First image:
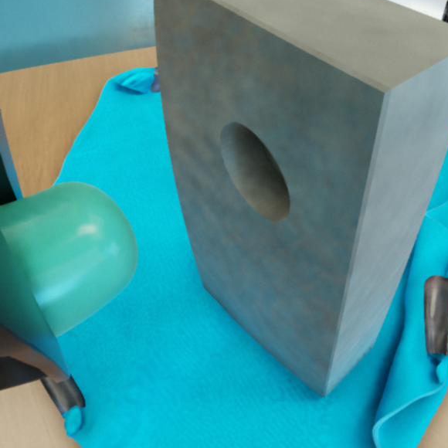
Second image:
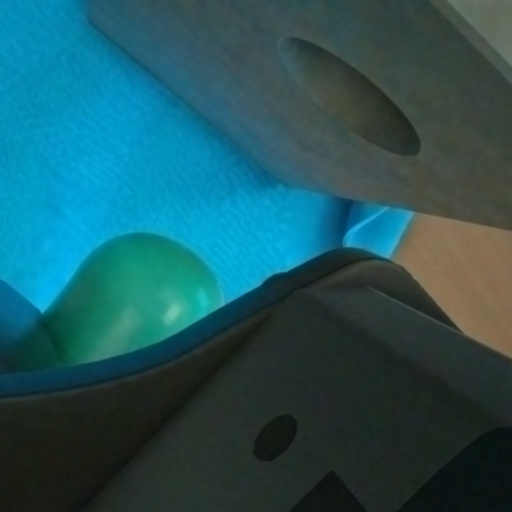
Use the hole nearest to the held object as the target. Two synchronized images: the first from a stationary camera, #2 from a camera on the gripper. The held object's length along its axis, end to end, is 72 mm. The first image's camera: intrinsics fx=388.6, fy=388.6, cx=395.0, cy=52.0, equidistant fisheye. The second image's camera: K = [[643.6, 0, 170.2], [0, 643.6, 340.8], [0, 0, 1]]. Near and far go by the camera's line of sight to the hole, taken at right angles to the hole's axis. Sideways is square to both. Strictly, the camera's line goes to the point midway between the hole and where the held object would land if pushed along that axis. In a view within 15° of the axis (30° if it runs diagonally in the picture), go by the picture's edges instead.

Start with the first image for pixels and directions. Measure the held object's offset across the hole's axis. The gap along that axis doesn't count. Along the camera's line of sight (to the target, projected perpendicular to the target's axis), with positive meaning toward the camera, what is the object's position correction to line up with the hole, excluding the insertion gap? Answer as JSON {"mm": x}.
{"mm": 1.8}
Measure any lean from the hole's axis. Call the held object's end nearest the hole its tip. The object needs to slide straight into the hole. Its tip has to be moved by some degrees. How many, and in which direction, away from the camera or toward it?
4 degrees, away from the camera.
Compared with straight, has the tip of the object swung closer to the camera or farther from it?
closer
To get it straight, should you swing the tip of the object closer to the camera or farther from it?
farther
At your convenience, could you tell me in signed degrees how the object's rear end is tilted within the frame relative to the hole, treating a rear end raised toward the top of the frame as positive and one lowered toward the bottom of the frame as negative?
+8°
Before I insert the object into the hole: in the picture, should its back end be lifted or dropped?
Dropped
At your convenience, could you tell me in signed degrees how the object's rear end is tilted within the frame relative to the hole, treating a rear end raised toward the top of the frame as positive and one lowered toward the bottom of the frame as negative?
+8°
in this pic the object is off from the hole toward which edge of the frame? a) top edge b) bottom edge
a
